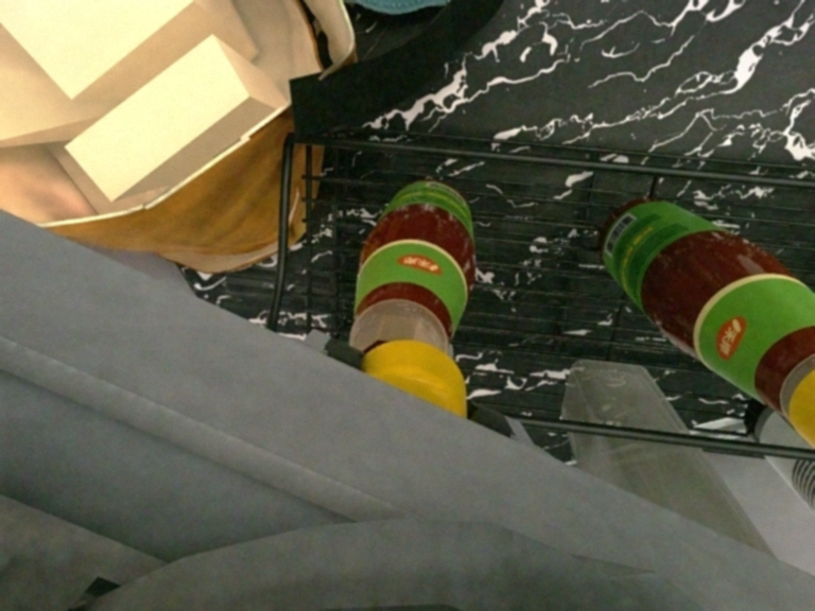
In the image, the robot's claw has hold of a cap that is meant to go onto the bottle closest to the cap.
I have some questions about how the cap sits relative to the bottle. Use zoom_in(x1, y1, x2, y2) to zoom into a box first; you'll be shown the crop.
zoom_in(330, 260, 530, 460)
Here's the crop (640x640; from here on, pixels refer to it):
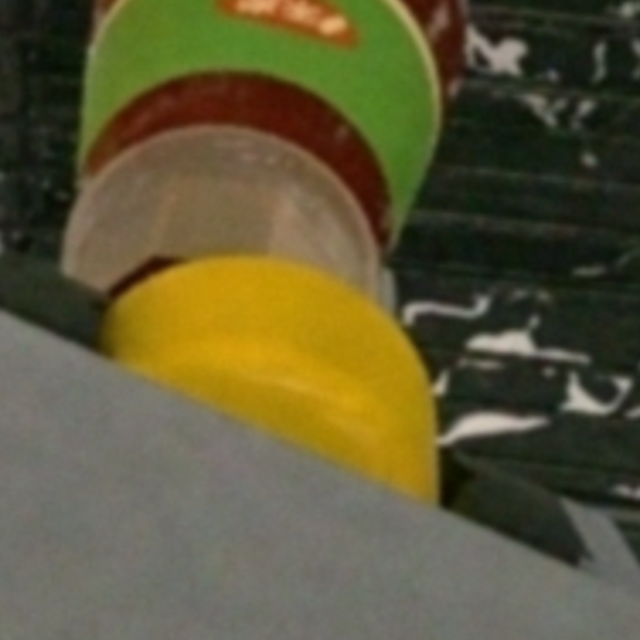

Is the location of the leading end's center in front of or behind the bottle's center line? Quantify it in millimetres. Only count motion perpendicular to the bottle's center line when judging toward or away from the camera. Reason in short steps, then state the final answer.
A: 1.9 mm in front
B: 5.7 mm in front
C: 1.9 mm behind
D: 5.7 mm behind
Leading end at (250, 419), bottle at (195, 370)
Gap along the axis ≈ 2.7 mm
Pushed straight on, it lands at (253, 402)
Its miss has a component of 19.3 px away from the viewer
Scale that way ≈ 10.0 px/mm
Offset = 19.3 / 10.0 = 1.9 mm
Final answer: C

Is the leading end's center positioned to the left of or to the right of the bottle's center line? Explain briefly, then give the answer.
Leading end at (250, 419), bottle at (195, 370)
Gap along the axis ≈ 2.7 mm
Pushed straight on, it lands at (253, 402)
Its miss has a component of 62.9 px to the right
Scale that way ≈ 11.7 px/mm
Offset = 62.9 / 11.7 = 5.4 mm
Final answer: right

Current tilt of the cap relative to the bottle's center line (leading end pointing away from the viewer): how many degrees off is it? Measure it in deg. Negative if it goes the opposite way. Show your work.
If it were straight, the cap would be seen about 33° from end-on
It's seen about 32° from end-on
Its tail end leans 33 - 32 = 1° toward the viewer, so its leading end points away from the viewer
Final answer: 1
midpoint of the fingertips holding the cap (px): (237, 446)
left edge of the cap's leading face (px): (70, 381)
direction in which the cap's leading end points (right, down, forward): [0.10, -0.37, 0.93]
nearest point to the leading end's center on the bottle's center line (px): (191, 387)
